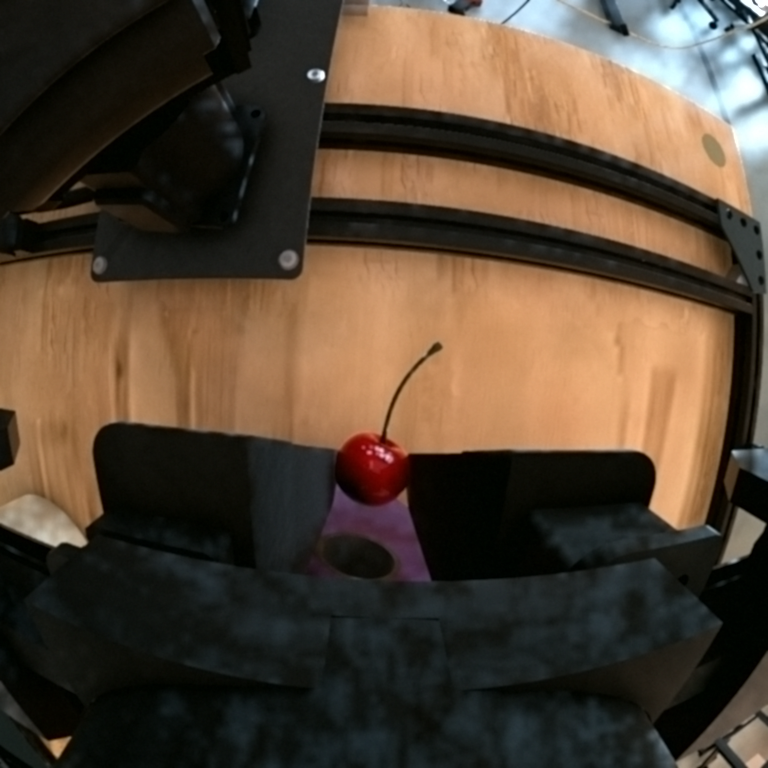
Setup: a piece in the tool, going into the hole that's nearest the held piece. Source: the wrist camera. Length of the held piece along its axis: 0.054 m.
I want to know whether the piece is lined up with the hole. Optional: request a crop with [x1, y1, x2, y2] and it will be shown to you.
[190, 250, 610, 670]
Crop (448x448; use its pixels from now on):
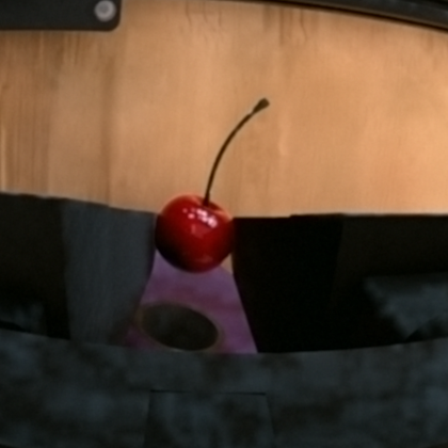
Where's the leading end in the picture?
(179, 264)
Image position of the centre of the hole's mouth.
(179, 325)
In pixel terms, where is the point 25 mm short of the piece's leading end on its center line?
(214, 189)
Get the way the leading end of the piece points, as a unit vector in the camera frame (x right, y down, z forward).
[-0.41, 0.91, 0.09]
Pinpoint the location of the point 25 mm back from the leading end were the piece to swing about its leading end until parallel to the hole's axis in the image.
(198, 183)
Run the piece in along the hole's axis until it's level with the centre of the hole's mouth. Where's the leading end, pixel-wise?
(167, 317)
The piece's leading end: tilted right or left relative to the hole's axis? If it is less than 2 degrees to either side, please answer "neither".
left
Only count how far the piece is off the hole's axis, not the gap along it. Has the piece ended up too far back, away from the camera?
Yes
